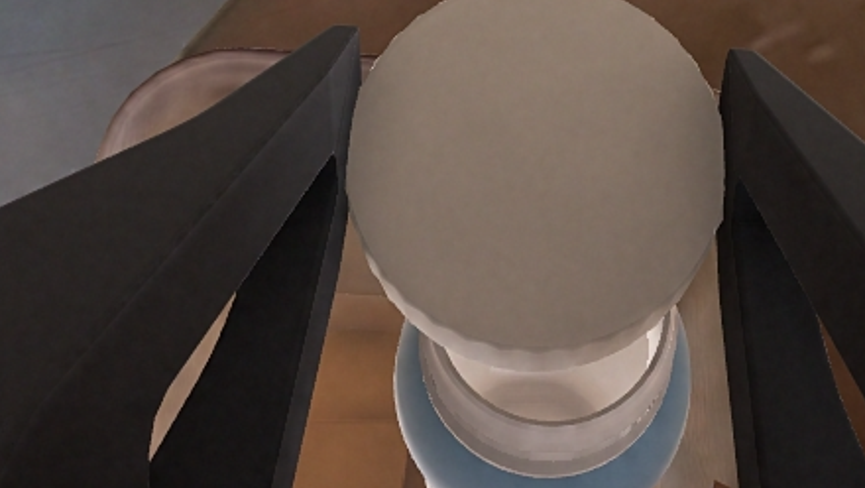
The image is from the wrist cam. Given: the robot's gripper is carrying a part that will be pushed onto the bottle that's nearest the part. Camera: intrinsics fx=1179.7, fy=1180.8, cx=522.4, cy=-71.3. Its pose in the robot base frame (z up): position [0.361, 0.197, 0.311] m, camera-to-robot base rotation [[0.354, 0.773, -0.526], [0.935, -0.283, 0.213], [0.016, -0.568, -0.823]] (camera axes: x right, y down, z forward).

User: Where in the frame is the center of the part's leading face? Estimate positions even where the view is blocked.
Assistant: [533, 186]
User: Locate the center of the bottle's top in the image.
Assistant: [550, 299]
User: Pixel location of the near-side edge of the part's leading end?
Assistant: [516, 372]
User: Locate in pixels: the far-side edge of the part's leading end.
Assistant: [548, 25]
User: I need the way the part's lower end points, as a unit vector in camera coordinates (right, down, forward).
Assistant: [-0.01, 0.48, 0.88]
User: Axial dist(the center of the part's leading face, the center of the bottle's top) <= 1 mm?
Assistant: No
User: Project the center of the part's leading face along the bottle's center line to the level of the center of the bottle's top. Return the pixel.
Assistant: [527, 282]
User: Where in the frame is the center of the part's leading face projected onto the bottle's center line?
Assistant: [561, 206]
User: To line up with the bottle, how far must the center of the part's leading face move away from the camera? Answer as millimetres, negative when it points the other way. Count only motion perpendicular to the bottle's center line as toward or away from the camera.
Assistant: -2.1
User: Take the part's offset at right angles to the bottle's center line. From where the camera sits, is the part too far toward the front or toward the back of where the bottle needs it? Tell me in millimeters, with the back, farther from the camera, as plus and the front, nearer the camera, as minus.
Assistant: +2.1 mm
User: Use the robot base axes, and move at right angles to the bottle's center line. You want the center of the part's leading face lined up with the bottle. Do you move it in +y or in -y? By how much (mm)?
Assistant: +y, 2.1 mm
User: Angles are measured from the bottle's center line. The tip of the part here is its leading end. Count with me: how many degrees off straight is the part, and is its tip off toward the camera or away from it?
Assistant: 6 degrees, away from the camera.
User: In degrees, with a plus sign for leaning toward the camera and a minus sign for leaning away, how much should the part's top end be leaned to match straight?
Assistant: -6°
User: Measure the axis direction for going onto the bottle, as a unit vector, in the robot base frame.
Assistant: [0.00, 0.00, -1.00]
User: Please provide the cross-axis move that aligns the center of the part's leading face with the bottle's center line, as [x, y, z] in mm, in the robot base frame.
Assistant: [3.4, 2.1, 0.0]
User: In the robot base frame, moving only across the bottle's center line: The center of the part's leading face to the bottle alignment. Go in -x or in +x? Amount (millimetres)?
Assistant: +x, 3.4 mm
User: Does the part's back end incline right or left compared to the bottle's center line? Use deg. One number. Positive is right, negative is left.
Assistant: 0
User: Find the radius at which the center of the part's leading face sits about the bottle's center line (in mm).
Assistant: 4.0 mm
